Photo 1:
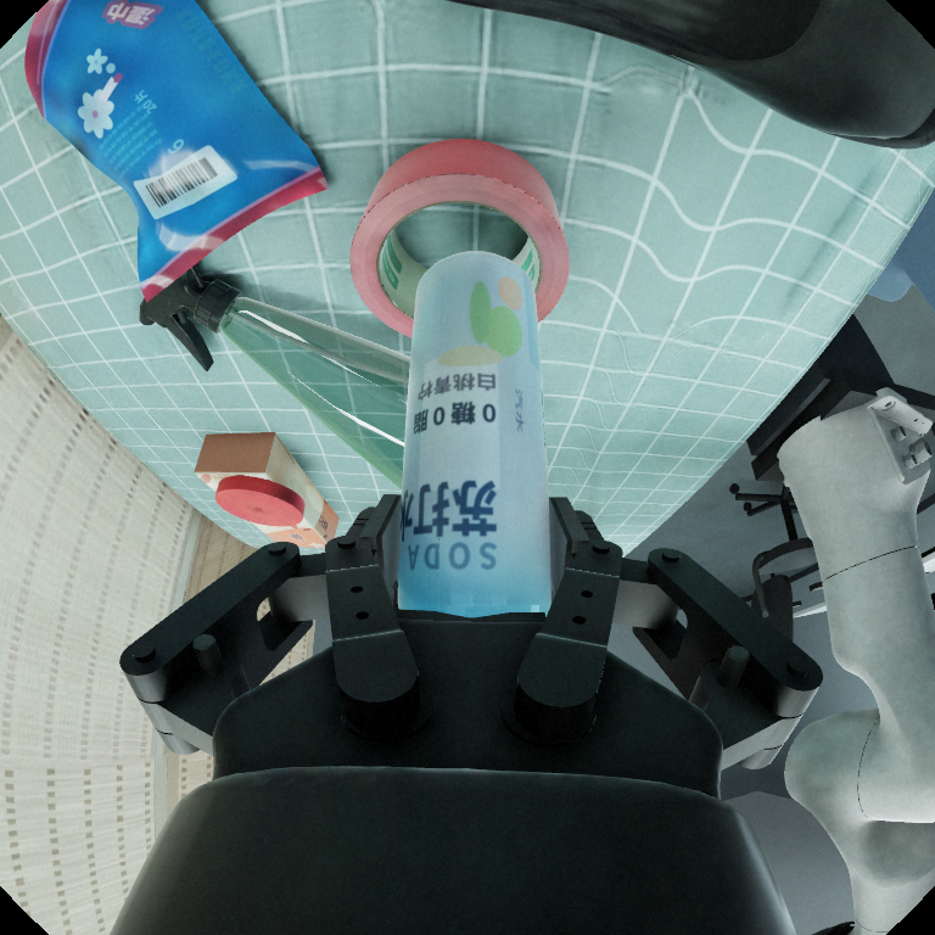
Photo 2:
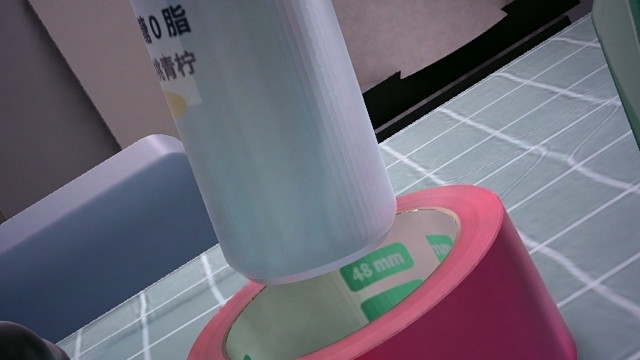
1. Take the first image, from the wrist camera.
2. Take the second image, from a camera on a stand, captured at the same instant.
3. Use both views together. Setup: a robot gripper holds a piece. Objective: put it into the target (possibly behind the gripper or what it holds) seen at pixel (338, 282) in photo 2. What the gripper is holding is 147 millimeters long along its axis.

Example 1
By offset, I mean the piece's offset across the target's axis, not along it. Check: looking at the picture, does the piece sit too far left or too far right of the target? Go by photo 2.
Too far left
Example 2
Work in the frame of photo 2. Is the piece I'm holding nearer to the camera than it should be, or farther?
It's farther than it should be.
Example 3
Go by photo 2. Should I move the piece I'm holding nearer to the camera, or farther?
I should move it nearer.
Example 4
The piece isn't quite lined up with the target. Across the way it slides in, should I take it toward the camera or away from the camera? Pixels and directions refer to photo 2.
toward
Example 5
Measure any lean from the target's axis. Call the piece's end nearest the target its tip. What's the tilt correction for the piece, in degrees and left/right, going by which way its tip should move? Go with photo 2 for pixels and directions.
11.1° right
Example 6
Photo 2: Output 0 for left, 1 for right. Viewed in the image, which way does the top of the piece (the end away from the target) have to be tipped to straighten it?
0
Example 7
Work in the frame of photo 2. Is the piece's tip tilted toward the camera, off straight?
Yes.
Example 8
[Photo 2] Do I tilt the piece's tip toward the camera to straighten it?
No.
